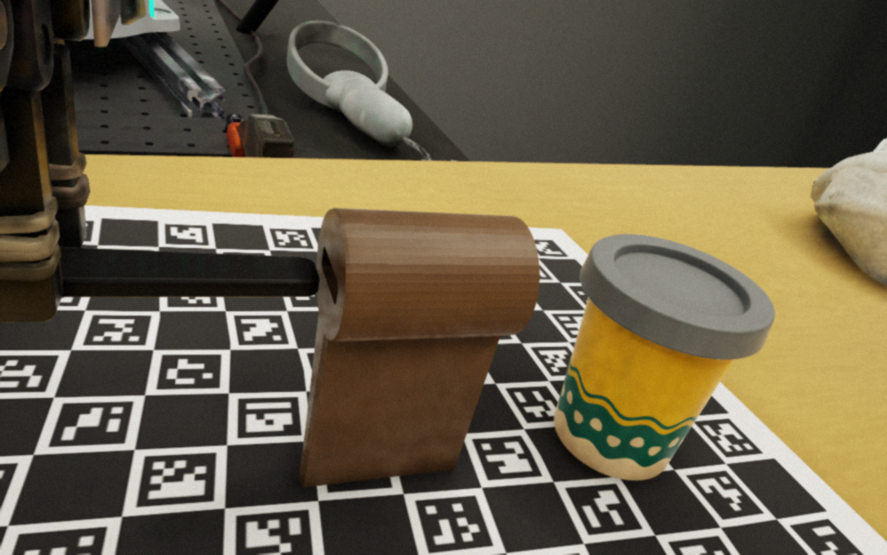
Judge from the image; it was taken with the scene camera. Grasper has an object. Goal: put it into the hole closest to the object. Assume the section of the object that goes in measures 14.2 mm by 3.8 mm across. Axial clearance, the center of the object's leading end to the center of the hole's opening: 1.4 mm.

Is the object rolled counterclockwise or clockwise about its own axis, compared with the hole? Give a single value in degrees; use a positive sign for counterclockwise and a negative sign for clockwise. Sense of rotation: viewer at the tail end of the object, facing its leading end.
+7

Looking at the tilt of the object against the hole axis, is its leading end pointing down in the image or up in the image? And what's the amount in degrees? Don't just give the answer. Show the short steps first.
Leading end at [317, 276]
30 mm back along its center line: [157, 272]
If it were straight, that would be at [157, 275]
The difference has a component of 3.0 px up in the image
At about 5.36 px/mm, that's 3.0 / 5.36 = 0.6 mm
Its tail end leans asin(0.6 / 30) = 1° that way, so its leading end points down in the image
Answer: Down, 1°

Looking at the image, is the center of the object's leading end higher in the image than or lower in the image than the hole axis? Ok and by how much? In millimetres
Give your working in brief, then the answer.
Leading end at [317, 276], hole at [329, 274]
Gap along the axis ≈ 1.4 mm
Pushed straight in, it lands at [324, 276]
Its miss has a component of 1.5 px down in the image
Scale that way ≈ 4.96 px/mm
Offset = 1.5 / 4.96 = 0.3 mm
Answer: Lower, 0.3 mm

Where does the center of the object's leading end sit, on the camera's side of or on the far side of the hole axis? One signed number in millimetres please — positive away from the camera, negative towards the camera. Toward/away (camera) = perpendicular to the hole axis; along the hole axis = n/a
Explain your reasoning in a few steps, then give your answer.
Leading end at [317, 276], hole at [329, 274]
Gap along the axis ≈ 1.4 mm
Pushed straight in, it lands at [324, 276]
Its miss has a component of 5.4 px away from the camera
Scale that way ≈ 1.09 px/mm
Offset = 5.4 / 1.09 = 5.0 mm
Answer: +5.0
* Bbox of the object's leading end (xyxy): [312, 258, 323, 295]
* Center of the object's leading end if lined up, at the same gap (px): [322, 274]
